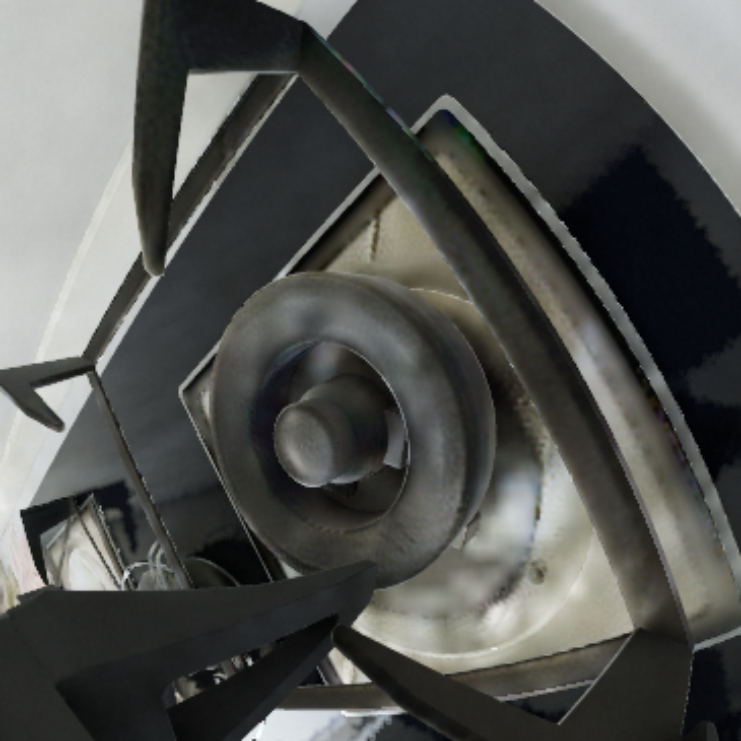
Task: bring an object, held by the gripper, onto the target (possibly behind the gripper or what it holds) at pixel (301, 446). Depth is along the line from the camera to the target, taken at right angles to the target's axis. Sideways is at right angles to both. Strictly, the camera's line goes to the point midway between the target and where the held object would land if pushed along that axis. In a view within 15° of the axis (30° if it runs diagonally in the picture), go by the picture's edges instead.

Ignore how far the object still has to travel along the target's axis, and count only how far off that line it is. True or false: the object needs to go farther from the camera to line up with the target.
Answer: False
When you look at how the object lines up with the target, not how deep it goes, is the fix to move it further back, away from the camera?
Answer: No
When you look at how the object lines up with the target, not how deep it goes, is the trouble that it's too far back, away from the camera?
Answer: Yes
